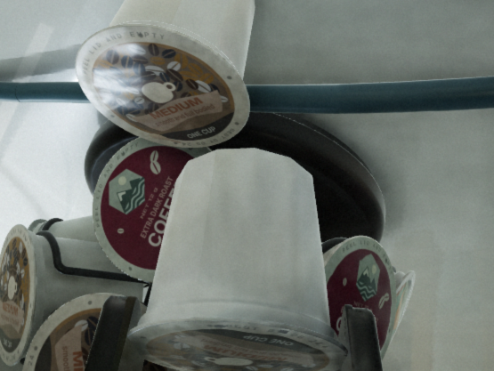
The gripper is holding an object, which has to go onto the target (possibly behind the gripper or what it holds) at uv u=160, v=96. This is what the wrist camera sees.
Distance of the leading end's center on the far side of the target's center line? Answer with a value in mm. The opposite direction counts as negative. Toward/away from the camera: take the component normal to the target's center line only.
3
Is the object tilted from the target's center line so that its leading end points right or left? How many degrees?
8.6 deg left
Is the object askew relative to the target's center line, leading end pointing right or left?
Left
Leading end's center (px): [245, 184]
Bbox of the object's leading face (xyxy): [178, 146, 313, 215]
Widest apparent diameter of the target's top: 182 px
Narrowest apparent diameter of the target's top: 110 px
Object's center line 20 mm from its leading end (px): [241, 252]
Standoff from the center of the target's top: 17 mm
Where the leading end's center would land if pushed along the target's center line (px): [257, 133]
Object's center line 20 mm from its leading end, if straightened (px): [229, 250]
